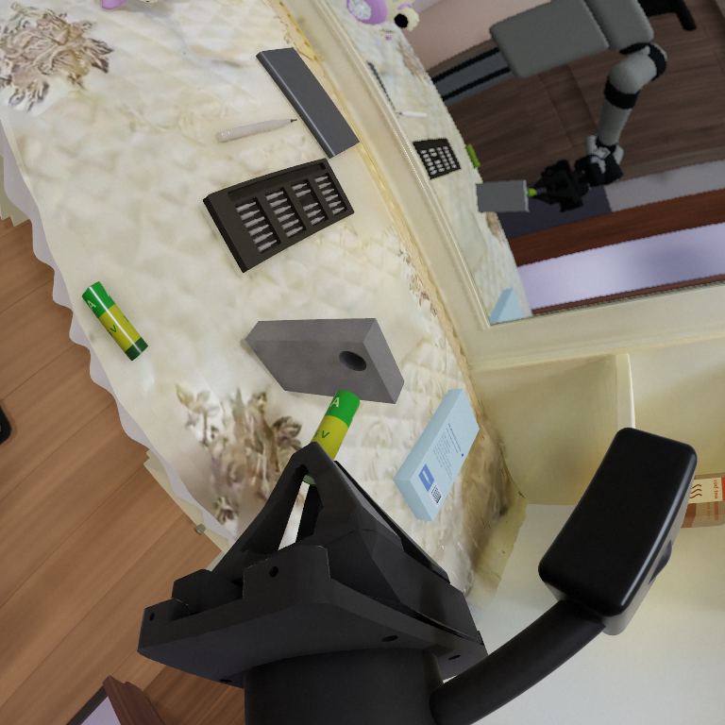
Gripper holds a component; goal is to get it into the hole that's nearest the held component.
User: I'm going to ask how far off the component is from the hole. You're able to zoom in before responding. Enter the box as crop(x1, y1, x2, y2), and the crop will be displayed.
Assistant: crop(270, 330, 420, 480)
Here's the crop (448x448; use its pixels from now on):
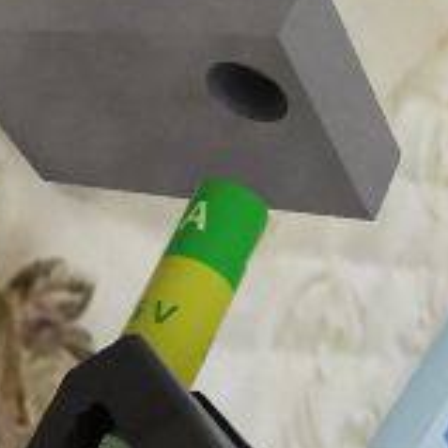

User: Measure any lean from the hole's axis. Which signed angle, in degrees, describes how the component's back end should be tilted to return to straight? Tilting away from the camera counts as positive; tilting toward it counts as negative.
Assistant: +6°

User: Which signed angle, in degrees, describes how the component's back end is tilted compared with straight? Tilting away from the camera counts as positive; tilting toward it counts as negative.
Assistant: -6°

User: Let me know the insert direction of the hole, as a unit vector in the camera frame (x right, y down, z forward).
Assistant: [0.37, -0.75, 0.55]

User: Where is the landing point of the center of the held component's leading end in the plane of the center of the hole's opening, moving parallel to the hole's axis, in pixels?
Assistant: (282, 103)

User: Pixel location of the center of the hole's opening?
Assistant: (246, 92)

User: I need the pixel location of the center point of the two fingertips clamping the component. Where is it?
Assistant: (136, 384)

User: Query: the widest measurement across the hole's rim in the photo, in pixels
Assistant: 90

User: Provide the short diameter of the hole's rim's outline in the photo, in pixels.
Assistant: 49

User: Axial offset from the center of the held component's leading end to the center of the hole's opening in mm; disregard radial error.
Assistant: 22.6 mm

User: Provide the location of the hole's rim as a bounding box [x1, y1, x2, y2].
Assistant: [205, 62, 288, 122]

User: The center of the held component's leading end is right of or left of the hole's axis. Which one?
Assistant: Right

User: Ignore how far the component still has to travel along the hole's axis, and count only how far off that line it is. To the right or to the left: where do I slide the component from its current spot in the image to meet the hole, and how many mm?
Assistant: To the left, 6.8 mm

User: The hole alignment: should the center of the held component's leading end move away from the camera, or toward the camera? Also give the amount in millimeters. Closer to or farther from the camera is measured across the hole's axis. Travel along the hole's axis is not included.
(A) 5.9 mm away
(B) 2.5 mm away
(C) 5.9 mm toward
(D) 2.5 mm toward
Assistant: B

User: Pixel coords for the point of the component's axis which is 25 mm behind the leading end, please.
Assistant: (178, 315)
